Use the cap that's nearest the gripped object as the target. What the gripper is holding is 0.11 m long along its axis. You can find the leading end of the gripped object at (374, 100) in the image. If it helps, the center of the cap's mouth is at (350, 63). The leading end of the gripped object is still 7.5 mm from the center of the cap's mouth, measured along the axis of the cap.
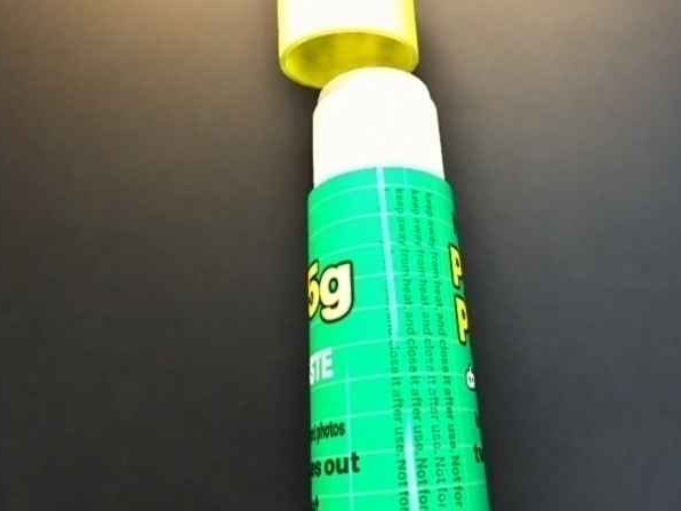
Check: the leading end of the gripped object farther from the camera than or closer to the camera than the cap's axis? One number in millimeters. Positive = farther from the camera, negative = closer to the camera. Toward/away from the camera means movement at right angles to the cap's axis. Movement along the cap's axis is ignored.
3.2

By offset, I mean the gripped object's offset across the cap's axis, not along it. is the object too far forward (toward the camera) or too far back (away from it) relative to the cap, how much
too far back, 3.2 mm

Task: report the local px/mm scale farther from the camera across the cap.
2.1

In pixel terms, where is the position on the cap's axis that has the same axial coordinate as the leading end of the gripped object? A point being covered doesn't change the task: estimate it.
(352, 96)

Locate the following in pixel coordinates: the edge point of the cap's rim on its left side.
(286, 67)

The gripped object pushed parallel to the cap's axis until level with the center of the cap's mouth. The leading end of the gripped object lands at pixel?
(371, 69)

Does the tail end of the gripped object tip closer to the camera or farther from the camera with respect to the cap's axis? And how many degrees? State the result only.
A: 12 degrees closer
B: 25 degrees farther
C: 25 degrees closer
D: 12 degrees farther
A

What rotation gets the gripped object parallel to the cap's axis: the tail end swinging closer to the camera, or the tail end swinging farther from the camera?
Farther

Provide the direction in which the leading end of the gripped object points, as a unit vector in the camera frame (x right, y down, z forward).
[-0.08, -0.91, 0.40]

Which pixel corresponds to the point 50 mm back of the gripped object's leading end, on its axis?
(388, 321)

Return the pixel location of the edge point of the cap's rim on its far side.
(352, 90)

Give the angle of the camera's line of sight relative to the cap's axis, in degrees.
64 degrees

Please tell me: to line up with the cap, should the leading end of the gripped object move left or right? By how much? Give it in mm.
Left, 4.7 mm

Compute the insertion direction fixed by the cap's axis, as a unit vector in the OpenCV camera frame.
[-0.08, -0.98, 0.20]

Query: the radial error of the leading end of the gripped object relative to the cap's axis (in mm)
5.7 mm
